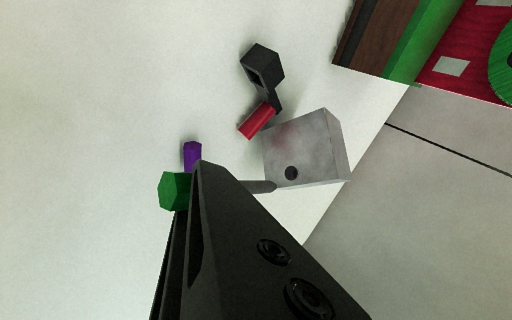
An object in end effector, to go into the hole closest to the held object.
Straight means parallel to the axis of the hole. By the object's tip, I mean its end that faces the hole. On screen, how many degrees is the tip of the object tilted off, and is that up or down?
2°, up
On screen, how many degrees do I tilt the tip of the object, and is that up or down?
2°, down
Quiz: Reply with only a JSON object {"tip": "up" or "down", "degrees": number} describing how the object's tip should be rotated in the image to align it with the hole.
{"tip": "down", "degrees": 2}
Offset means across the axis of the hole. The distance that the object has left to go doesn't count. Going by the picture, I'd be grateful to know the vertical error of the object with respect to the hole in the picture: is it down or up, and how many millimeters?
Down, 10.0 mm
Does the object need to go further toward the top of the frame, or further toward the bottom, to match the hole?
Further toward the top
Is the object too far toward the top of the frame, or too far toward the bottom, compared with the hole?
Too far toward the bottom
